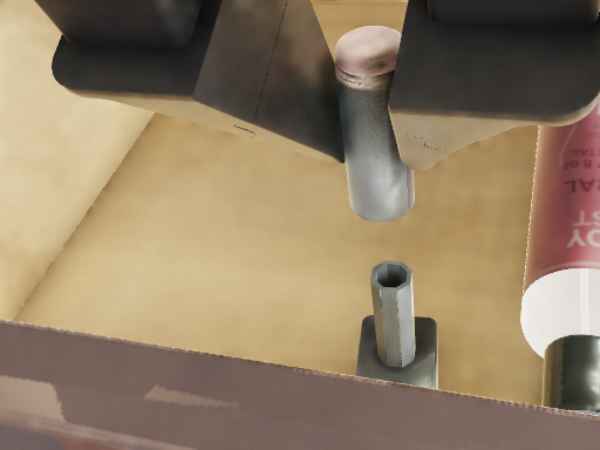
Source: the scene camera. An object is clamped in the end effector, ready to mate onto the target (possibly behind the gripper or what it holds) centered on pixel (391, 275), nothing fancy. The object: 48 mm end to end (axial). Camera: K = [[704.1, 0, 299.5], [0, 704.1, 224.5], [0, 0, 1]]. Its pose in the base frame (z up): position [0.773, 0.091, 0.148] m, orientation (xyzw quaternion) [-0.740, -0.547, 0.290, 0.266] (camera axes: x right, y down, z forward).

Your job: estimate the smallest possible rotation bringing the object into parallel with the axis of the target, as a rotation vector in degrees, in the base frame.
[0, 0, 0]

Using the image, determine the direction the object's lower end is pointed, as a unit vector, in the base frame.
[0.00, 0.00, -1.00]

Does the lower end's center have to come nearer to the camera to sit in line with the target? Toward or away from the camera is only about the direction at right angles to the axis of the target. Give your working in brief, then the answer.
Lower end at (382, 199), target at (391, 275)
Gap along the axis ≈ 34.2 mm
Pushed straight on, it lands at (388, 283)
Its miss has a component of 7.8 px nearer to the camera
Scale that way ≈ 2.52 px/mm
Offset = 7.8 / 2.52 = 3.1 mm
Final answer: No

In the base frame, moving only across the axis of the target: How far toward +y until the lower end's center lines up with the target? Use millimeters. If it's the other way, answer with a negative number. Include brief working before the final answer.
Move to the right ≈ 0.9 mm, along [0.27, 0.96, 0.00]
Move further from the camera ≈ 3.1 mm, along [-0.96, 0.27, 0.00]
y: 0.9 × 0.96 + 3.1 × 0.27 = 1.7 mm
Final answer: 1.7

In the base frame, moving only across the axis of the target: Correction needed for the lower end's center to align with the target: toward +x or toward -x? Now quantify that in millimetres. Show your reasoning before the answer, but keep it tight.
Move to the right ≈ 0.9 mm, along [0.27, 0.96, 0.00]
Move further from the camera ≈ 3.1 mm, along [-0.96, 0.27, 0.00]
x: 0.9 × 0.27 + 3.1 × -0.96 = -2.7 mm
Final answer: 2.7 mm -x

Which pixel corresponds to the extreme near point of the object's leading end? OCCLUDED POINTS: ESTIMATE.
(383, 222)

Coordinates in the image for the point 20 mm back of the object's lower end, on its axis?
(377, 139)

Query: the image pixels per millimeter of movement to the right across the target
3.3

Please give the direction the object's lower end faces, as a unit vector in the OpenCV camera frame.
[0.14, 0.71, 0.69]

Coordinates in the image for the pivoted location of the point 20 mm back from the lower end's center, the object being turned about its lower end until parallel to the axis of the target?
(377, 139)
